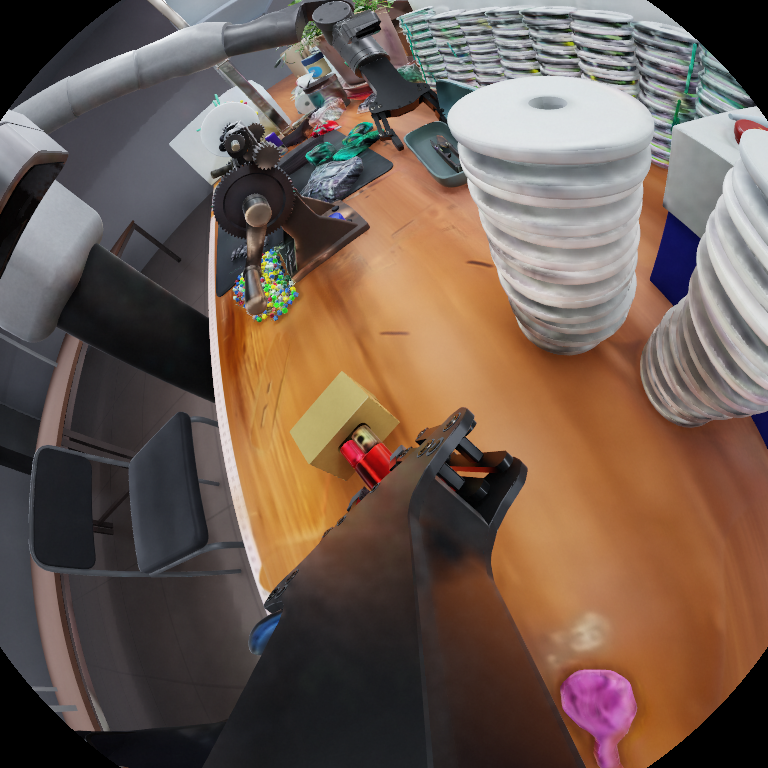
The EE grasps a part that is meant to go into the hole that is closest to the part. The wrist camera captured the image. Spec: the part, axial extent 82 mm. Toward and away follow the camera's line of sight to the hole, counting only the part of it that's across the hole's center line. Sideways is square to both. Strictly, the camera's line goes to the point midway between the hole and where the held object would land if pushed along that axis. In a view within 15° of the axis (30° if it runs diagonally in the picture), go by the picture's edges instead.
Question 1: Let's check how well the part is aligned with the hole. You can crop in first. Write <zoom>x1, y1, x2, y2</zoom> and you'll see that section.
<zoom>310, 410, 410, 510</zoom>
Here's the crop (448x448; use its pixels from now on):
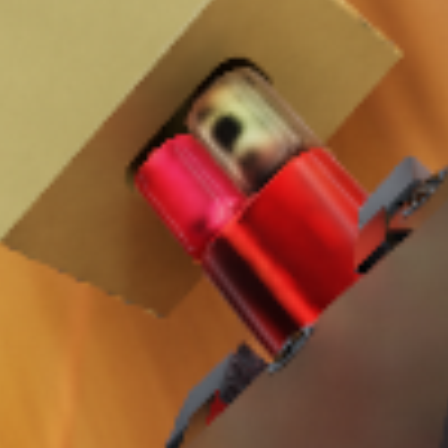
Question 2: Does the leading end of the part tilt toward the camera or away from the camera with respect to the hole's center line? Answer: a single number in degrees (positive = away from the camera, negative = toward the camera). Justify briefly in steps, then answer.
If it were straight, the part would be seen about 48° from end-on
It's seen about 53° from end-on
Its back end leans 53 - 48 = 5° away from the camera, so its leading end points toward the camera
=> -5
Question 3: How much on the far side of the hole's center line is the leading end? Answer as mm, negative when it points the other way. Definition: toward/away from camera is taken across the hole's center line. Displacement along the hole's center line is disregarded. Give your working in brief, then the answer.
Leading end at (196, 128), hole at (200, 133)
Gap along the axis ≈ 0.8 mm
Pushed straight in, it lands at (193, 124)
Its miss has a component of 10.8 px toward the camera
Scale that way ≈ 5.31 px/mm
Offset = 10.8 / 5.31 = 2.0 mm
=> -2.0
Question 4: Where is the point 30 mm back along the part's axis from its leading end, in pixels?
(330, 288)
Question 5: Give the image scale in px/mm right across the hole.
7.8
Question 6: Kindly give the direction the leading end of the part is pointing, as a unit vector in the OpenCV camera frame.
[-0.56, -0.51, 0.65]
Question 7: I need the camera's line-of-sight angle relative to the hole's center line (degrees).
48°
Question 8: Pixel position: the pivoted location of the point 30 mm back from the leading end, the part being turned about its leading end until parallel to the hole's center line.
(324, 277)
